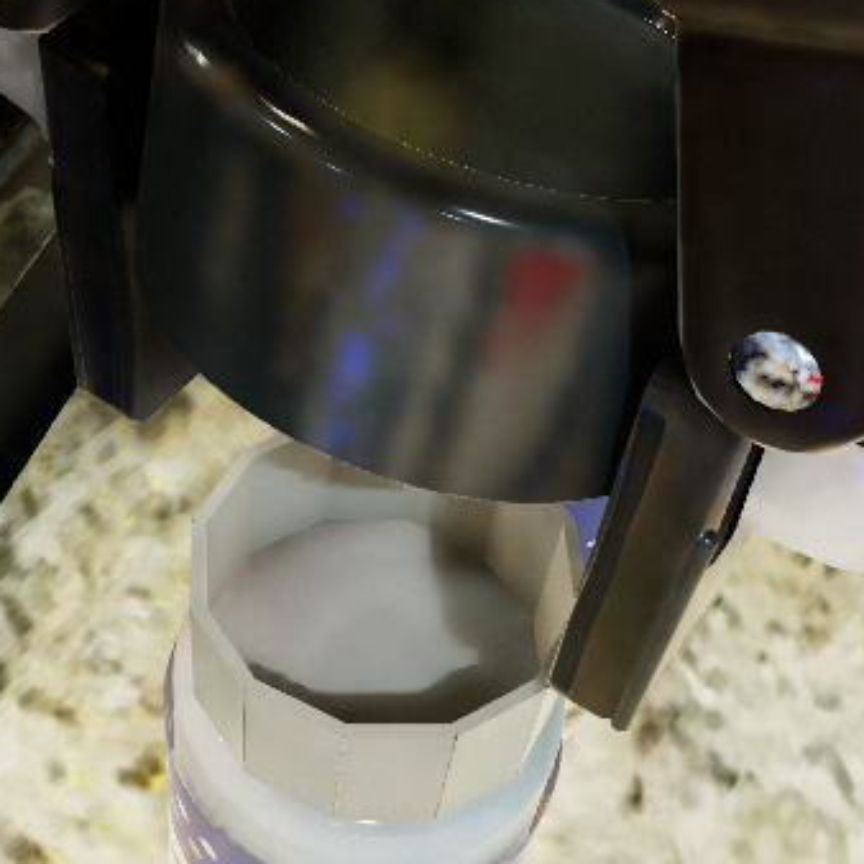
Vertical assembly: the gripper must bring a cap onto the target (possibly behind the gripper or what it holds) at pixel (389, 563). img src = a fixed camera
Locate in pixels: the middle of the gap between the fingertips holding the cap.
[399, 494]
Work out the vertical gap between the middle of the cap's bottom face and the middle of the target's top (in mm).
36.4
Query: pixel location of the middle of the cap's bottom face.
[426, 315]
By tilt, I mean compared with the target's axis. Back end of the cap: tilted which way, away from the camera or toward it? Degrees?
Away from the camera, 14°
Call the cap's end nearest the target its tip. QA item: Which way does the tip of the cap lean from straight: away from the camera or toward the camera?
The tip leans 14° toward the camera.
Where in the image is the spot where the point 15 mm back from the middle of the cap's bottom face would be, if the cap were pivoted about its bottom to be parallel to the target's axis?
[451, 154]
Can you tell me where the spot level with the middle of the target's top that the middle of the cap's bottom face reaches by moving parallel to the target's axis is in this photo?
[385, 586]
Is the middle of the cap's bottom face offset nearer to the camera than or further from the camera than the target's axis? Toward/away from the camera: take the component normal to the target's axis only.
Nearer
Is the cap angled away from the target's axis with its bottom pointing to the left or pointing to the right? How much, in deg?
7° left
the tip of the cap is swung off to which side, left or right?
left
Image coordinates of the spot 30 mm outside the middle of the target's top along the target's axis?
[422, 348]
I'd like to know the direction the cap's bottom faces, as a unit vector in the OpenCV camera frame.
[-0.20, 0.71, 0.68]
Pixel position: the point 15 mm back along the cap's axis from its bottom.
[482, 129]
